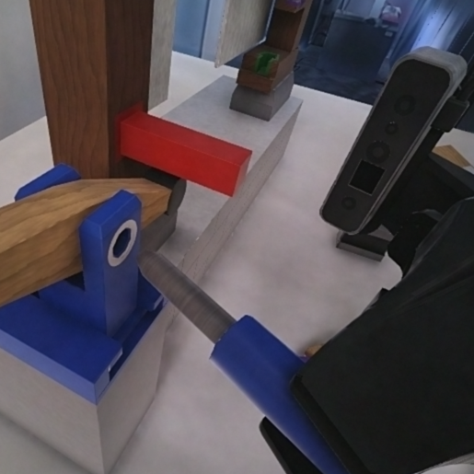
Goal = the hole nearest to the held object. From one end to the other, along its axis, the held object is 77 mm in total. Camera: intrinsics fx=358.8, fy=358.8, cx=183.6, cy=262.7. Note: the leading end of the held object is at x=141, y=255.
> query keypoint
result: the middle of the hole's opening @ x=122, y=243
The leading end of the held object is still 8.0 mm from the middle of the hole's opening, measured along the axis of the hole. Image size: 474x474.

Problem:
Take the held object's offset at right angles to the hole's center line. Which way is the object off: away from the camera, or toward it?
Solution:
toward

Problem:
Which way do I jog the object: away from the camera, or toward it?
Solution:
away

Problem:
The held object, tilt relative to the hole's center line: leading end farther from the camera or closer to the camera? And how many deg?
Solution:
13 degrees farther
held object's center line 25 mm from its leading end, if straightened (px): x=221, y=293
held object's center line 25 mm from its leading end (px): x=203, y=312
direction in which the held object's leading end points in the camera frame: [-0.68, -0.59, 0.44]

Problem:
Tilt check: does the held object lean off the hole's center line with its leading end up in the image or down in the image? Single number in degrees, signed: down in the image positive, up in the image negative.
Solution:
-14

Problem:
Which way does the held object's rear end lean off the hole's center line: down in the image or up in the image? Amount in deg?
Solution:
14 degrees down
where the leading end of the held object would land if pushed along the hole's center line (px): x=118, y=243
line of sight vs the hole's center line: 67 degrees
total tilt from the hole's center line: 19 degrees
